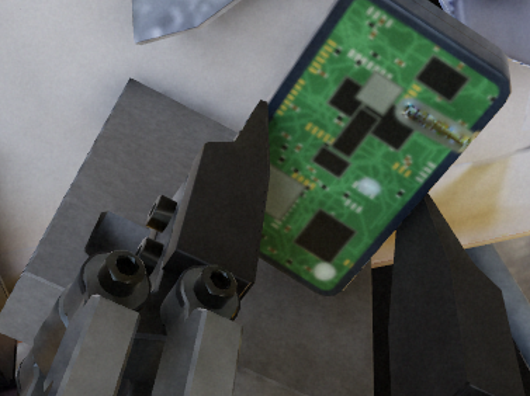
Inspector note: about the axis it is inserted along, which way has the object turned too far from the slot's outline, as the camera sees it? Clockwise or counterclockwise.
clockwise
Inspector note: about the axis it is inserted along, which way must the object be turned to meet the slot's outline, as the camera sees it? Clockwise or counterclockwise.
counterclockwise
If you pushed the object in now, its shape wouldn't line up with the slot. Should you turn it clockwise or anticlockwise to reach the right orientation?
Turn it anticlockwise.
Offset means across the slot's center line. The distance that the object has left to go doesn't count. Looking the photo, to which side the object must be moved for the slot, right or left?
Left
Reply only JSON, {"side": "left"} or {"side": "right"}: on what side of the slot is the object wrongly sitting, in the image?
{"side": "right"}
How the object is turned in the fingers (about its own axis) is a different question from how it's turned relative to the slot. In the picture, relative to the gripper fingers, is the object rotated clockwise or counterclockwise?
It's rotated clockwise.
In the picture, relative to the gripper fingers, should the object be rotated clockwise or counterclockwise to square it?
It should be rotated counterclockwise.
